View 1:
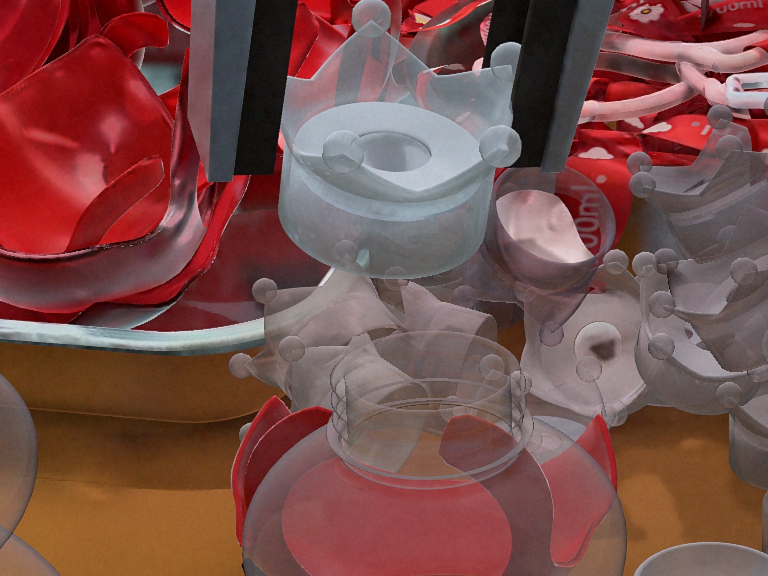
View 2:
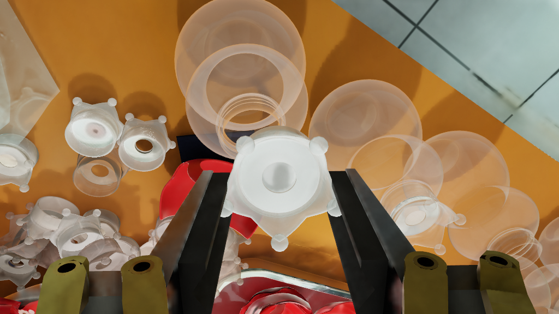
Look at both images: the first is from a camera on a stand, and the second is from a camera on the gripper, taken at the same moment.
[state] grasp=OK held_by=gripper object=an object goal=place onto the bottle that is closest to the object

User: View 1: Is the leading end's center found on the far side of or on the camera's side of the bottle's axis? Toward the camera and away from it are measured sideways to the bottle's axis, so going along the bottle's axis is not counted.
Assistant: Camera's side

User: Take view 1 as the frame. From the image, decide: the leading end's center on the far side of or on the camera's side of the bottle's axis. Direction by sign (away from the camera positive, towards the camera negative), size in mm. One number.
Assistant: -7.2

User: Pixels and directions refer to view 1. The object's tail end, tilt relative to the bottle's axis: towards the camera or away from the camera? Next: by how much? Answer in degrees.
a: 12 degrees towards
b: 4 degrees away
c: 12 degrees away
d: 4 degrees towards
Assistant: a

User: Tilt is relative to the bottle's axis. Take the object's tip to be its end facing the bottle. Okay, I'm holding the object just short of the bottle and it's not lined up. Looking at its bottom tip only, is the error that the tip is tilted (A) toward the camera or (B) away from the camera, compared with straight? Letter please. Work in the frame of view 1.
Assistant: B

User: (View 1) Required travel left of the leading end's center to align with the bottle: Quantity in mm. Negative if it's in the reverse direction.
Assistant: -7.0

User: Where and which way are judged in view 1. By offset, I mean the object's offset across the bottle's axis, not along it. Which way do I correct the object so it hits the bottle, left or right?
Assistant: right

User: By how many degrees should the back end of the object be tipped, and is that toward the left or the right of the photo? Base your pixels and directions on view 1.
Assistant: 8°, toward the left.

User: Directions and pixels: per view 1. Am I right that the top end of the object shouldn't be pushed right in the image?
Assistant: Yes
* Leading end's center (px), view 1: (382, 217)
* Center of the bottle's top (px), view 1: (425, 369)
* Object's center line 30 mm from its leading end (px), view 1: (399, 80)
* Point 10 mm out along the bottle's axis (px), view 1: (423, 323)
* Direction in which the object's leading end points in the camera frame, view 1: [-0.11, 0.79, 0.60]
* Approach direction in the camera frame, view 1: [0.04, 0.91, 0.42]
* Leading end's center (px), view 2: (277, 165)
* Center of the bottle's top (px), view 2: (253, 136)
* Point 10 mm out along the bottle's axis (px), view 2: (255, 146)
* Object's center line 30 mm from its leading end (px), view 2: (281, 193)
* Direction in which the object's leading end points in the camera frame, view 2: [-0.05, -0.35, 0.94]
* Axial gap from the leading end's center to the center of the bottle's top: 35.5 mm
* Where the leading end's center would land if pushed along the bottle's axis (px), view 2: (268, 127)
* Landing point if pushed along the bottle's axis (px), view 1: (390, 388)

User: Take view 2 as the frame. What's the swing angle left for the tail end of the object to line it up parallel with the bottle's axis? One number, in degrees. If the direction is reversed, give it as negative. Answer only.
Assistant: -3

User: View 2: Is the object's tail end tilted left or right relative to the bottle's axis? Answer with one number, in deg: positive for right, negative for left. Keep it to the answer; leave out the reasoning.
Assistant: -3
